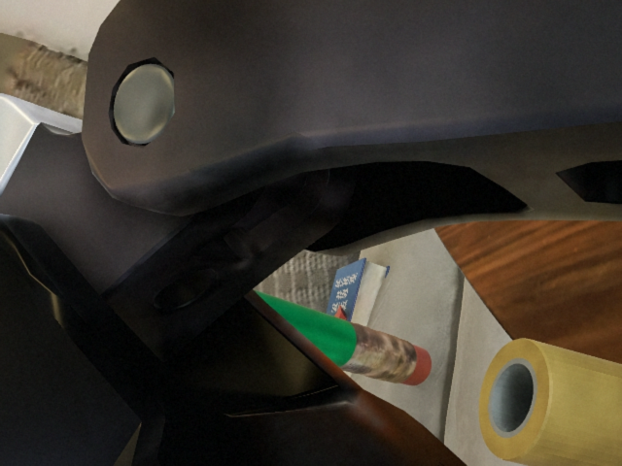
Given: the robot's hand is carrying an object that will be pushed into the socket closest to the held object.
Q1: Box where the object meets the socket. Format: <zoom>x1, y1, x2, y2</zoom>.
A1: <zoom>250, 156, 560, 466</zoom>
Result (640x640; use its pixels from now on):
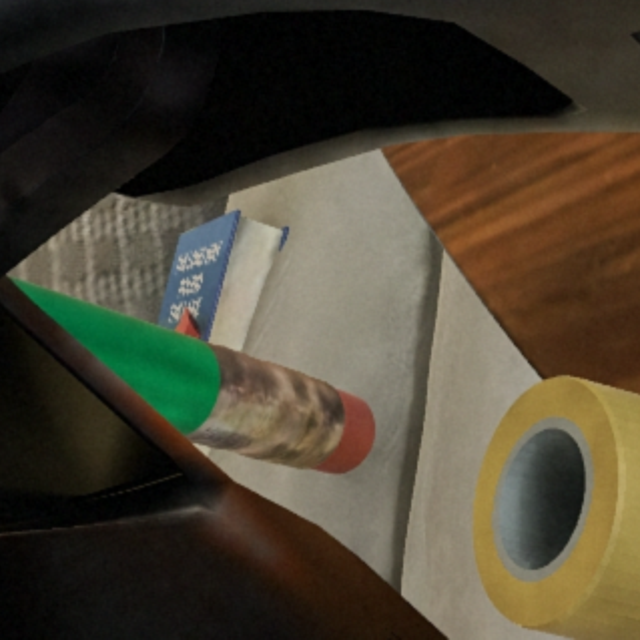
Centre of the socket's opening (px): (540, 498)
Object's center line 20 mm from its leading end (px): (218, 399)
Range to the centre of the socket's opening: 16.8 cm
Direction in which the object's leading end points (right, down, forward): [0.68, 0.28, 0.67]
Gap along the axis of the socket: 22.8 mm
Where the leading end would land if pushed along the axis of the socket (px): (537, 483)
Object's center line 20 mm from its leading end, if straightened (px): (163, 389)

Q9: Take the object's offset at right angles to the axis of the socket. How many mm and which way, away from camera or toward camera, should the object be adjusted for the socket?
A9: 1.1 mm toward the camera.

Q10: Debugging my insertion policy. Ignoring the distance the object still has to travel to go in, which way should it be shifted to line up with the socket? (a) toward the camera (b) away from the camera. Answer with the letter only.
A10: a

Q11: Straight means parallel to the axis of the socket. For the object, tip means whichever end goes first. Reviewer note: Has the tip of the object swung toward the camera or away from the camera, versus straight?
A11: The tip has swung 27.8° away from the camera.
